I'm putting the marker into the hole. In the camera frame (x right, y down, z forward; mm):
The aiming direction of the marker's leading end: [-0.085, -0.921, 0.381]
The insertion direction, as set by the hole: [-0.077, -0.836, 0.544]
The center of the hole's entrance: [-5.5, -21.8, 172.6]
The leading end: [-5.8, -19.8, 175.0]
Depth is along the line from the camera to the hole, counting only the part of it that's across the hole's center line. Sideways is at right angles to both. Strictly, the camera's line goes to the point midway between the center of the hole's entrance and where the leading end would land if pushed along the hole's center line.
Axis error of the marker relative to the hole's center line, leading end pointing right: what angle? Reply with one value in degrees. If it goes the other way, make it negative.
-0.3

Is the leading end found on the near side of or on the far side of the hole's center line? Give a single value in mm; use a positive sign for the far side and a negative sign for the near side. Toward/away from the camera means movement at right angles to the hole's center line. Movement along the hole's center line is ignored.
3.1

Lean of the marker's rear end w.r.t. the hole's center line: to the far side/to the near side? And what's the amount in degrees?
10.6° to the far side

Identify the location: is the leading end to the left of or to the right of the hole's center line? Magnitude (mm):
0.4 mm left
